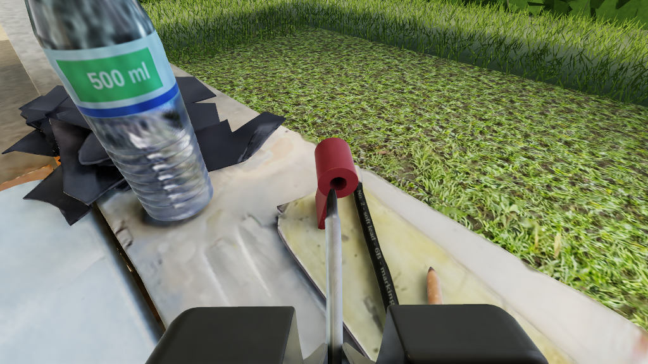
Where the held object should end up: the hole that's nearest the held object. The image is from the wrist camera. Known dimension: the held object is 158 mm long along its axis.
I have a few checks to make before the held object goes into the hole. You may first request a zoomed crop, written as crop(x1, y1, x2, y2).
crop(300, 170, 400, 270)
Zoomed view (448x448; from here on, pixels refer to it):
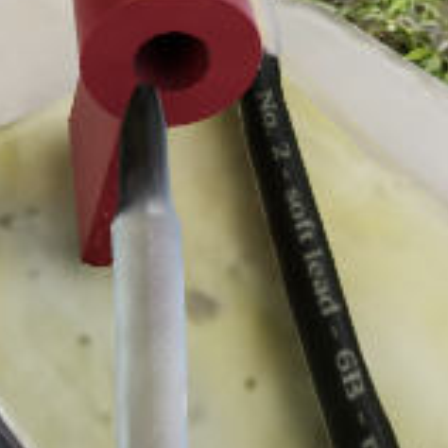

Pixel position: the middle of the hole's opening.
(171, 62)

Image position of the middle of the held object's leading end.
(145, 87)

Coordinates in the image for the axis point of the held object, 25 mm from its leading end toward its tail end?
(146, 238)

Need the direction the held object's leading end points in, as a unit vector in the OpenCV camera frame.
[0.01, -0.84, 0.55]

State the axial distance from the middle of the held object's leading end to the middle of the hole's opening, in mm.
5.1

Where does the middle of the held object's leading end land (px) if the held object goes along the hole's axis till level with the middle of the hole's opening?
(141, 65)

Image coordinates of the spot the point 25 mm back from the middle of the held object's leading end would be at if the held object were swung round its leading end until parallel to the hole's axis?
(164, 210)

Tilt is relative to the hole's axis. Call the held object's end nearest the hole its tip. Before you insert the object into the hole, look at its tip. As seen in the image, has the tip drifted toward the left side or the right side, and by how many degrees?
The right side, 8 degrees

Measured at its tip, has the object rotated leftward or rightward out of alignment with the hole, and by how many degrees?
Rightward, 8°

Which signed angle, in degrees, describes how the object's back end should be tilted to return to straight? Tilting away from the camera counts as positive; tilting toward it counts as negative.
-15°

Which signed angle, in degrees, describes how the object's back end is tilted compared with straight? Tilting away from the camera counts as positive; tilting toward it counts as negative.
+15°

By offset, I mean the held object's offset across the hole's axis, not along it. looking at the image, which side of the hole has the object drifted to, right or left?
left

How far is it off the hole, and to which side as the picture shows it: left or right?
4.7 mm to the left

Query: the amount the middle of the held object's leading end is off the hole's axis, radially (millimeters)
4.7
